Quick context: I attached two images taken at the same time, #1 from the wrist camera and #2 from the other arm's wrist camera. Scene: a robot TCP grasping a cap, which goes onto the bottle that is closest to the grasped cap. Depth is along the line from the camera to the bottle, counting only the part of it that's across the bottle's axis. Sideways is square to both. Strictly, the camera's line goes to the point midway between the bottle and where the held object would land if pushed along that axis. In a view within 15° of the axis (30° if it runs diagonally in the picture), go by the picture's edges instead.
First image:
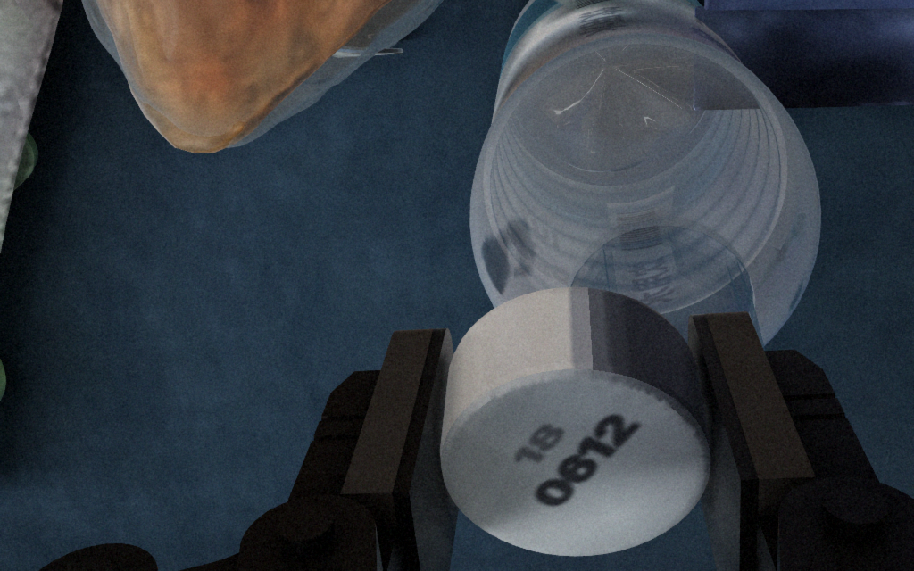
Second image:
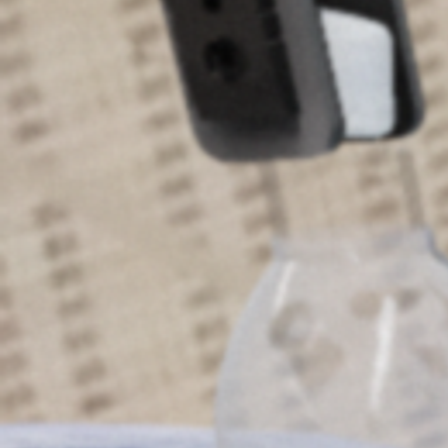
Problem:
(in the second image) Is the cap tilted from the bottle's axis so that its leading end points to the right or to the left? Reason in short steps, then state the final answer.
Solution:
Leading end at (293, 120)
10 mm back along its center line: (291, 54)
If it were straight, that would be at (279, 53)
The difference has a component of 11.5 px to the right
At about 6.56 px/mm, that's 11.5 / 6.56 = 1.8 mm
Its rear end leans asin(1.8 / 10) = 10° that way, so its leading end points to the left
Answer: left
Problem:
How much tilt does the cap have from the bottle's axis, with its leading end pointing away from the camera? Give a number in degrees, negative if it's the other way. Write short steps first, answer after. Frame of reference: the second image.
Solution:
If it were straight, the cap would be seen about 87° from end-on
It's seen about 82° from end-on
Its rear end leans 87 - 82 = 5° nearer to the camera, so its leading end points further from the camera
Answer: +5
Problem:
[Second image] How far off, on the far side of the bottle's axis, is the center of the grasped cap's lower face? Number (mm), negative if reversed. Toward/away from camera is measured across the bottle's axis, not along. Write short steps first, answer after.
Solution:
The second image: leading end at (293, 120), bottle at (335, 152)
The first image: leading end at (571, 379), bottle at (669, 356)
Let g be the gap along the axis, d the offset away from the second image's camera, and s the offset to the right in the second image
s ≈ -5.4 mm
In the second image it looks 5.0 mm out along the axis: 1.0 g + 0.07 d = 5.0
In the first image it looks -12.3 mm across the axis (right is positive): 0.98 d + 0.22 s = -12.3
Solving: g = 5.8 mm, d = -11.3 mm
Answer: -11.3
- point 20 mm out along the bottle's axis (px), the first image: (687, 446)
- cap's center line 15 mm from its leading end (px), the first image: (574, 468)
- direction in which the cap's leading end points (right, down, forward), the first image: [0.07, -0.60, 0.80]
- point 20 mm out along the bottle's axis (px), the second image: (307, 20)
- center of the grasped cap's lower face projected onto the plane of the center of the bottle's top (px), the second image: (301, 159)
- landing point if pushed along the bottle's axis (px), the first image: (570, 355)
